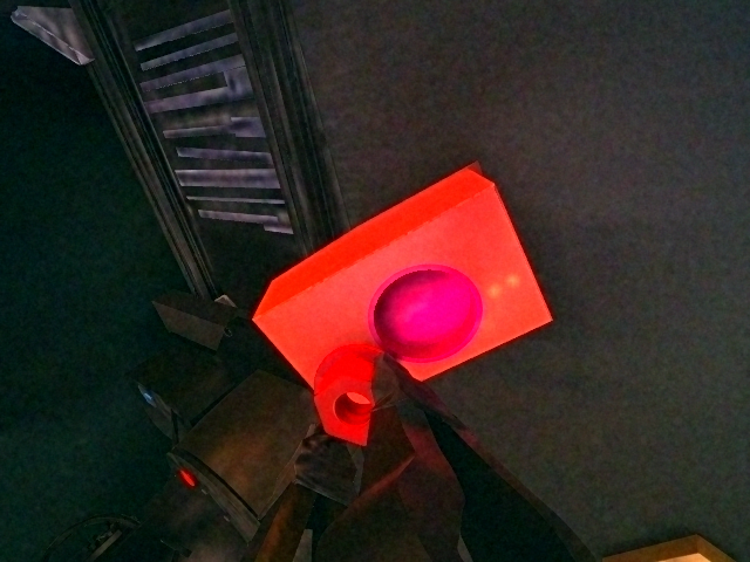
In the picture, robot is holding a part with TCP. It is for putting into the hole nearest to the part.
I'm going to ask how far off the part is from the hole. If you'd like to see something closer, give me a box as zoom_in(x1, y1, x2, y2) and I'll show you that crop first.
zoom_in(160, 182, 540, 562)
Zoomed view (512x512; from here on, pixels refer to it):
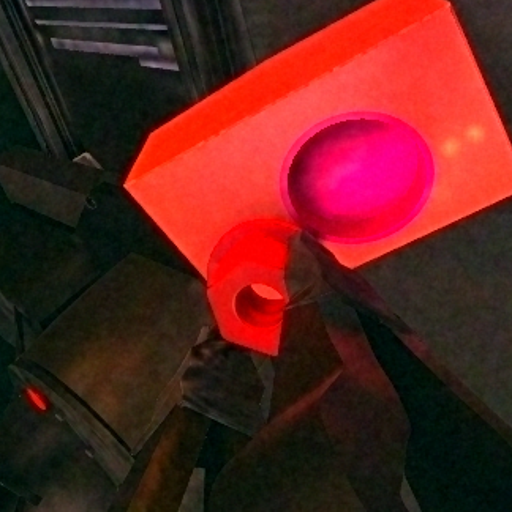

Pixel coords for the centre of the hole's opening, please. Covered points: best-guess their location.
[356, 182]

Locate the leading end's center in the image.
[271, 277]

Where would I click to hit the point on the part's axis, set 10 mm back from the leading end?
[263, 299]

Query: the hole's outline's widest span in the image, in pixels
140

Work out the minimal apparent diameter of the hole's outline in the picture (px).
117

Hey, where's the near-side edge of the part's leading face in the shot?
[264, 218]

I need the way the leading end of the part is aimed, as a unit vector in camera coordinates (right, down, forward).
[0.17, -0.24, 0.95]

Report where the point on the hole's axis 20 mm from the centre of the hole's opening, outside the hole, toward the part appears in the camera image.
[370, 226]

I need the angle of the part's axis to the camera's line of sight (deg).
33

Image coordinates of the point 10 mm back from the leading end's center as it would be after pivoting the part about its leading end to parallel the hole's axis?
[271, 306]

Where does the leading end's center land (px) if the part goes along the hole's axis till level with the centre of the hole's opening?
[271, 244]

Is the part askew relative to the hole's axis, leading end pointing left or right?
right

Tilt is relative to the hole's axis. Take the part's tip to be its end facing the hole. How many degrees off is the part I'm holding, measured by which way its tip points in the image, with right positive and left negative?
10°

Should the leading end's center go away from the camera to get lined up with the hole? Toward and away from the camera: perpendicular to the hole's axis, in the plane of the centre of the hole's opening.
no

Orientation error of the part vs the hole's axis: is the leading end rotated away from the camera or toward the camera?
away

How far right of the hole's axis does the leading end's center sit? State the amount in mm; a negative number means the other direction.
-26

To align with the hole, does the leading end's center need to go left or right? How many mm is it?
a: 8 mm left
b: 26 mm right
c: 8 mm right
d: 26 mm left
b
